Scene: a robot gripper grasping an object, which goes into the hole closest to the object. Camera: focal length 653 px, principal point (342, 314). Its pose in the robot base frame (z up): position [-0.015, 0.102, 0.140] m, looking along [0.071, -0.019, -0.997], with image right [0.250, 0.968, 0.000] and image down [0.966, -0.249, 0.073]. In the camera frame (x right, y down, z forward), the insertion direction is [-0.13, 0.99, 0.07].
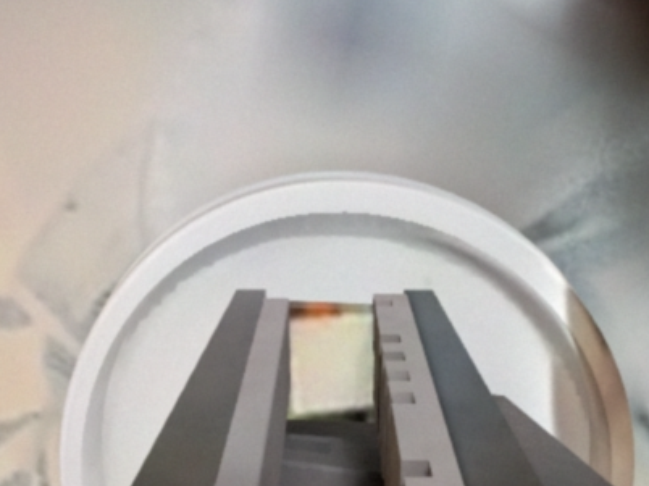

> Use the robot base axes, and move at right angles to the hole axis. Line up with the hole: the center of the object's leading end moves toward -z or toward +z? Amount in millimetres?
2.7 mm +z

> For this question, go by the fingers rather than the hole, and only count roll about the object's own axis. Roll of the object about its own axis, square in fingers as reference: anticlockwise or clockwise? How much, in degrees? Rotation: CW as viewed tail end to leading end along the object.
0°

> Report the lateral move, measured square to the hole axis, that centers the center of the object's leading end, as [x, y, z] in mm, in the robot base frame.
[-2.2, -5.5, 2.7]

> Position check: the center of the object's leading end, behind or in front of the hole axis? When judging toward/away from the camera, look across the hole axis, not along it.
Behind

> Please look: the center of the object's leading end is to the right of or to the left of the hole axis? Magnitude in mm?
6.0 mm right

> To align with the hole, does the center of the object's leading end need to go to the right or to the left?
Left

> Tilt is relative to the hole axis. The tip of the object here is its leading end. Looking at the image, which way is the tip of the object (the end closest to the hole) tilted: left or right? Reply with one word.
right

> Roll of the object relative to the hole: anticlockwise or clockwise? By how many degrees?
3° anticlockwise

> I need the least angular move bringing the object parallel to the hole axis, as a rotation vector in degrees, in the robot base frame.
[-3, -9, -5]

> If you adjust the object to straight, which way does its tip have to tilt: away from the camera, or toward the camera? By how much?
Toward the camera, 9 degrees

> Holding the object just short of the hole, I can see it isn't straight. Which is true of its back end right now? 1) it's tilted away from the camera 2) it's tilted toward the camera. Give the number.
2
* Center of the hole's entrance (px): (280, 442)
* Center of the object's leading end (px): (331, 414)
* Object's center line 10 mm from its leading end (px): (335, 339)
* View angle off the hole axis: 74°
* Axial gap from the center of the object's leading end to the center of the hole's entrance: 3.6 mm
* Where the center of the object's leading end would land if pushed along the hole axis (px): (328, 442)
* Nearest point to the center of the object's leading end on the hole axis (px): (283, 413)
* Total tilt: 10°
